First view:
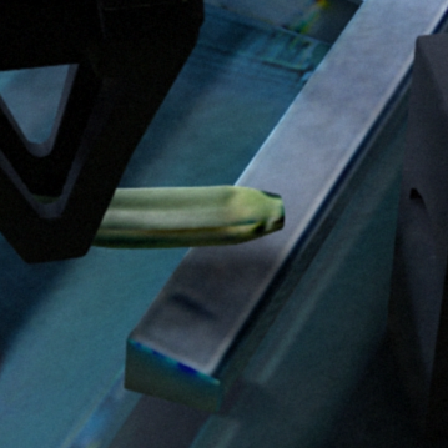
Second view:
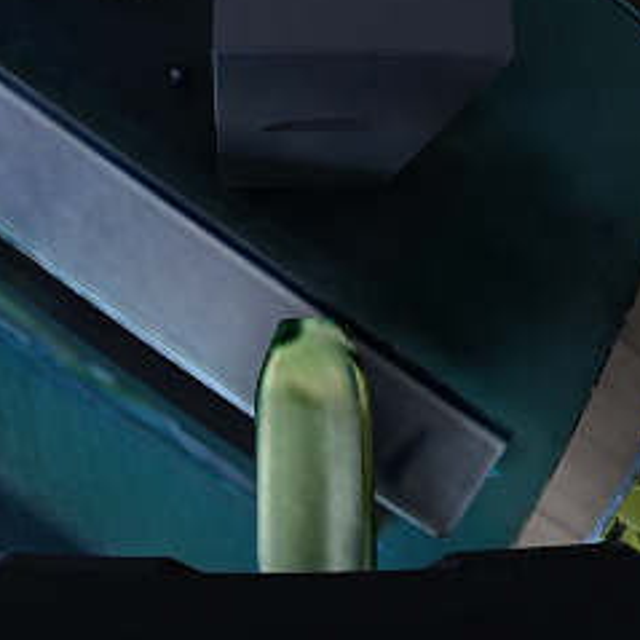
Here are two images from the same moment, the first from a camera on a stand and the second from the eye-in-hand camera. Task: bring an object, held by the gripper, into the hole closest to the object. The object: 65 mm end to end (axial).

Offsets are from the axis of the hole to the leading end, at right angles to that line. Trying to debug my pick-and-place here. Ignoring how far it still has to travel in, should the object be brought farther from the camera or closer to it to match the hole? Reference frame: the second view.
Farther
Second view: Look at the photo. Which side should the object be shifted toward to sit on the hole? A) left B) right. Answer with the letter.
B
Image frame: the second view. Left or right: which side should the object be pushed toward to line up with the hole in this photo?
right
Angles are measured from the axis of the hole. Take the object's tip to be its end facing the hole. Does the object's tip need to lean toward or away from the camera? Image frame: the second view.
It needs to lean toward the camera.
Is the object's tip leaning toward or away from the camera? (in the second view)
It's leaning away from the camera.
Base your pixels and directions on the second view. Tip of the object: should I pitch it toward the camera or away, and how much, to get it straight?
Toward, 4.7°
